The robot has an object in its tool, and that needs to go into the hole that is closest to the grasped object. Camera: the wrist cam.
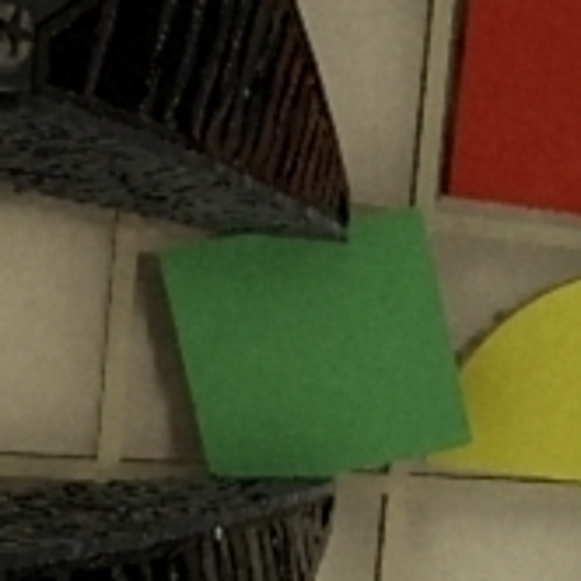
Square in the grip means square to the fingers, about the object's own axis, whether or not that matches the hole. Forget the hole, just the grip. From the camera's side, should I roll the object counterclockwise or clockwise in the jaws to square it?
clockwise
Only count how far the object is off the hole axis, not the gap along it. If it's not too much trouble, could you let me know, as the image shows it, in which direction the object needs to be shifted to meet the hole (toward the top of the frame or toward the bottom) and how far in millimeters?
Toward the top of the frame, 0.8 mm
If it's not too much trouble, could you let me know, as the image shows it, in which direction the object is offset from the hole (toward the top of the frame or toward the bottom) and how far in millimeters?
Toward the bottom of the frame, 0.8 mm
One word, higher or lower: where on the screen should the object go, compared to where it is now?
higher
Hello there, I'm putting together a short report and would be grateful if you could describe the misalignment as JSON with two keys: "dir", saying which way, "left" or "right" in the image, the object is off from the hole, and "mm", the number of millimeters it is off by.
{"dir": "right", "mm": 4.2}
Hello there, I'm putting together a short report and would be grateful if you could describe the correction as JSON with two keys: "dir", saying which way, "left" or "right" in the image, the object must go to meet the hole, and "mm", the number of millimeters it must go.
{"dir": "left", "mm": 4.2}
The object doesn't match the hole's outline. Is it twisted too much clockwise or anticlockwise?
anticlockwise
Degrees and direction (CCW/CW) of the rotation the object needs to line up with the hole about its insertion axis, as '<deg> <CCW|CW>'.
17 CW
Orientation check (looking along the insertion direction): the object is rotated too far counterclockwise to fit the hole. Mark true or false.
True
